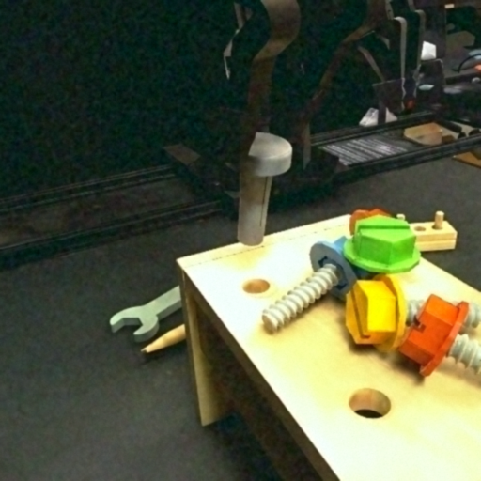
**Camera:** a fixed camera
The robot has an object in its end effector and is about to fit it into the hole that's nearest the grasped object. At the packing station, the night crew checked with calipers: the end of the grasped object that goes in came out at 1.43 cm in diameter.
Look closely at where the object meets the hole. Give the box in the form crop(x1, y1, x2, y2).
crop(120, 150, 350, 380)
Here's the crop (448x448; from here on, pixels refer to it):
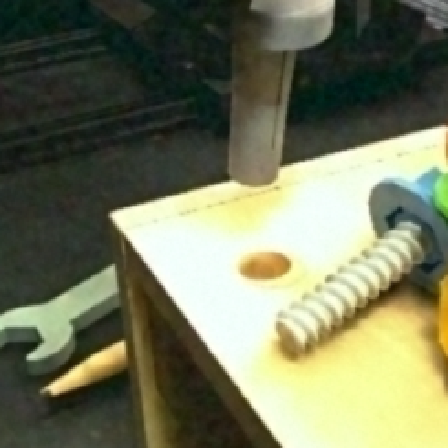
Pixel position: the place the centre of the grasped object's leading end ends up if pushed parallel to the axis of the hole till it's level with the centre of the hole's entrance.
(257, 245)
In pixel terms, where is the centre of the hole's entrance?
(263, 265)
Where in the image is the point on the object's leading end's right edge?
(278, 175)
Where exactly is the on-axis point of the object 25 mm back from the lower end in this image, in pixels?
(260, 93)
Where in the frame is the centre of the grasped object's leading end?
(253, 173)
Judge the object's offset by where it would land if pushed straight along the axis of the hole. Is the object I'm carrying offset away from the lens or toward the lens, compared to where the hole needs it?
It's offset away from the lens.
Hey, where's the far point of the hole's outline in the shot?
(262, 250)
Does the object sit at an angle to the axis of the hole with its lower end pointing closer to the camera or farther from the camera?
Farther
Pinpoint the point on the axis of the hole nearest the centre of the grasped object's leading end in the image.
(259, 192)
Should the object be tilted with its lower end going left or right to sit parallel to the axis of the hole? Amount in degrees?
7 degrees right
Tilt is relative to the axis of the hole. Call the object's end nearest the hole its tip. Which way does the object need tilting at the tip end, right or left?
Right
